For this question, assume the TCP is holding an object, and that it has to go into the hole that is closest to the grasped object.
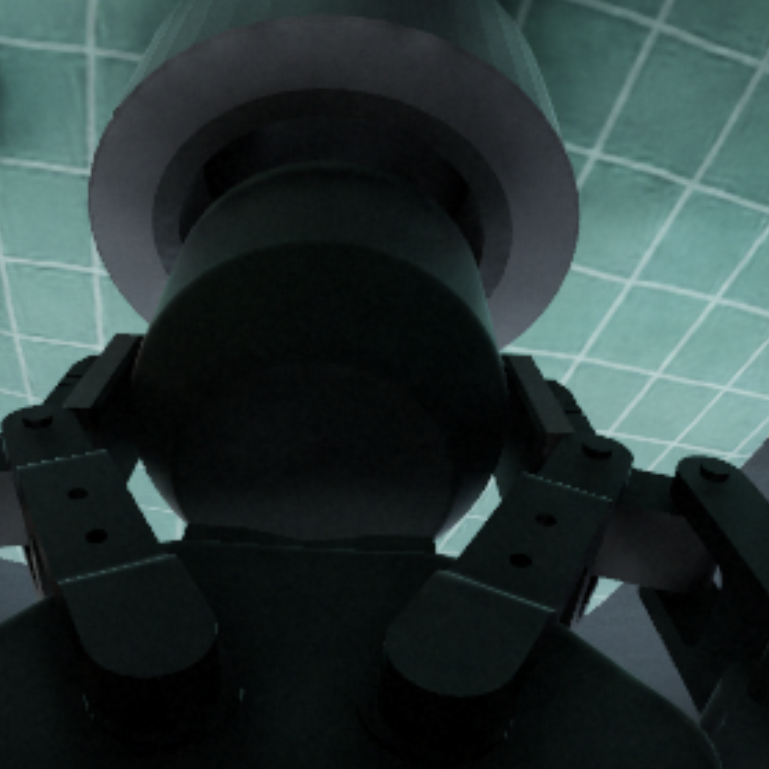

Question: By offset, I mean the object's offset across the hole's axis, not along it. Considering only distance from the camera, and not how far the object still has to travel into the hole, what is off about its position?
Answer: It is too far from the camera
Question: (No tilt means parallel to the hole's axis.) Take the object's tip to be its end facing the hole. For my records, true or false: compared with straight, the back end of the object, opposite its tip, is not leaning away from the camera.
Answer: True
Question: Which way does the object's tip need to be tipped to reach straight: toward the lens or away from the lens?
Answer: Toward the lens, by 24°.
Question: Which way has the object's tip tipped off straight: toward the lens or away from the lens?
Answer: Away from the lens, by 24°.
